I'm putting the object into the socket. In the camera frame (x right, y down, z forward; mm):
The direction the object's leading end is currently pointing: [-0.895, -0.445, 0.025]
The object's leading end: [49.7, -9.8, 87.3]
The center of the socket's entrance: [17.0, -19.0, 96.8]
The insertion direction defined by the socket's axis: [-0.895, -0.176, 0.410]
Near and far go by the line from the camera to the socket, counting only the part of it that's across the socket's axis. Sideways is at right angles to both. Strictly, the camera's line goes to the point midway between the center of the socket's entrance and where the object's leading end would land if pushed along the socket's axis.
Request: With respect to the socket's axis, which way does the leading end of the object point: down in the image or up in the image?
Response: Up

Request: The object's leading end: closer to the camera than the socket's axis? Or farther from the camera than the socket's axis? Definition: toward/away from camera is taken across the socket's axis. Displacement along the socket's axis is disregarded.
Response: Farther

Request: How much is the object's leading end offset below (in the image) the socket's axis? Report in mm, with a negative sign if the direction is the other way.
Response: 3.8

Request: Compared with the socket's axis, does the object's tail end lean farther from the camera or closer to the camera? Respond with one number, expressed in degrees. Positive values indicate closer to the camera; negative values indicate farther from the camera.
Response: -19
